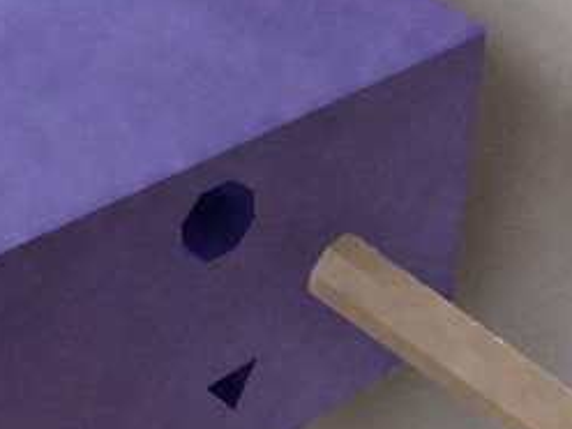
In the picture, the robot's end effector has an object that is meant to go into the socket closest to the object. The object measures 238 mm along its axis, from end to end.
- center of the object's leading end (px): [332, 263]
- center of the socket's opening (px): [219, 222]
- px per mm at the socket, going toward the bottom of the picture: 10.6
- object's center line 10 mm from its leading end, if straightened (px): [414, 324]
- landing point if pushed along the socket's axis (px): [225, 183]
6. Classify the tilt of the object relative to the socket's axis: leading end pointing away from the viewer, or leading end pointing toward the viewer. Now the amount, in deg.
toward, 11°
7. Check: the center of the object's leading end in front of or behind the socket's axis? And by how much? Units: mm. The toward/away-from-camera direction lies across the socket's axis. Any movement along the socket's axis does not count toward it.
in front, 3 mm
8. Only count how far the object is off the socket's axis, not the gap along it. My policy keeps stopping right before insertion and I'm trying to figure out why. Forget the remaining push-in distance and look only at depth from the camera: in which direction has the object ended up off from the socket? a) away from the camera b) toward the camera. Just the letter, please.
b
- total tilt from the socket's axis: 11°
